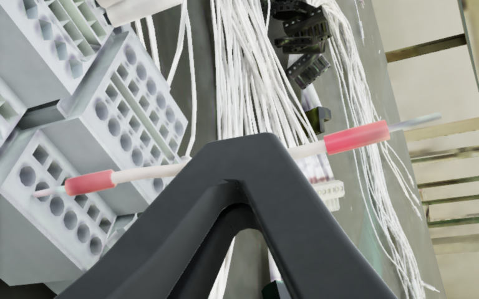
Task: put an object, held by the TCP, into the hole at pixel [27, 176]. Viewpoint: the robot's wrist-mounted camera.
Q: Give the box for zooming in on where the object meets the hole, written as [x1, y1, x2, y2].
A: [10, 109, 200, 299]
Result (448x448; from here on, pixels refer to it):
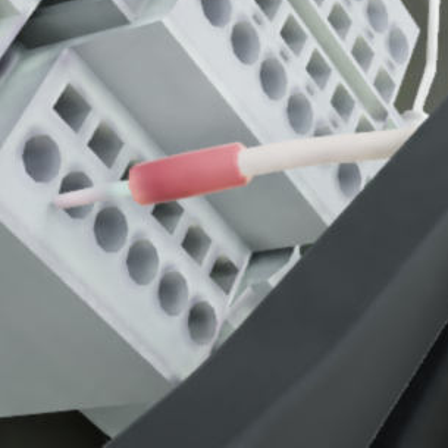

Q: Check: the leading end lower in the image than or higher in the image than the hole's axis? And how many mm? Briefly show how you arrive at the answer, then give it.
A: Leading end at (57, 202), hole at (41, 158)
Gap along the axis ≈ 1.0 mm
Pushed straight in, it lands at (49, 203)
Its miss has a component of 46.5 px toward the bottom of the picture
Scale that way ≈ 11.17 px/mm
Offset = 46.5 / 11.17 = 4.2 mm
Answer: lower, 4.2 mm

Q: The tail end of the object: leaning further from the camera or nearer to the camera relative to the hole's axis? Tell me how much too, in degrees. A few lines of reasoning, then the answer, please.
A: If it were straight, the object would be seen about 45° from end-on
It's seen about 57° from end-on
Its tail end leans 57 - 45 = 12° further from the camera, so its leading end points nearer to the camera
Answer: further, 12 deg
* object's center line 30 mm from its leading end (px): (370, 139)
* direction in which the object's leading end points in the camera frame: [-0.96, 0.19, 0.21]
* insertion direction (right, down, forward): [-0.90, 0.18, 0.40]
